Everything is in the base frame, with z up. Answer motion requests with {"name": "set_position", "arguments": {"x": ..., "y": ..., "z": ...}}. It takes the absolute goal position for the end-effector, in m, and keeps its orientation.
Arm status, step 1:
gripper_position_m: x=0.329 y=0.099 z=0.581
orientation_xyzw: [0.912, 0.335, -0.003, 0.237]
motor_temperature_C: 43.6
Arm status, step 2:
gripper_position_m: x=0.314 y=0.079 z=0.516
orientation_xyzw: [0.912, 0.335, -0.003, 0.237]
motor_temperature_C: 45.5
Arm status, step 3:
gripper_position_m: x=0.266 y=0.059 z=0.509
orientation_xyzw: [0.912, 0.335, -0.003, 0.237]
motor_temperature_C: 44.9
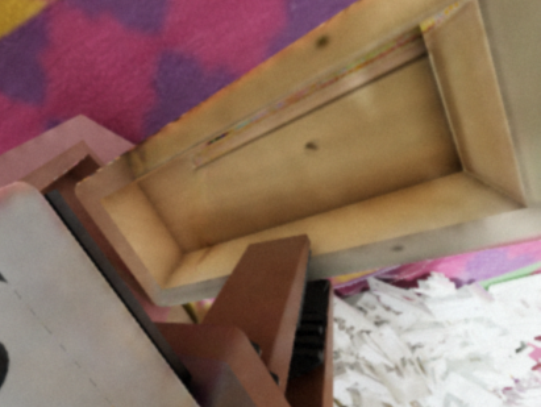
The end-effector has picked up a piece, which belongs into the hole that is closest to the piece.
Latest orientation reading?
[0.912, 0.335, -0.003, 0.237]
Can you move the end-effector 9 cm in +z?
{"name": "set_position", "arguments": {"x": 0.266, "y": 0.059, "z": 0.599}}
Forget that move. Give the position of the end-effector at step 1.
x=0.329 y=0.099 z=0.581
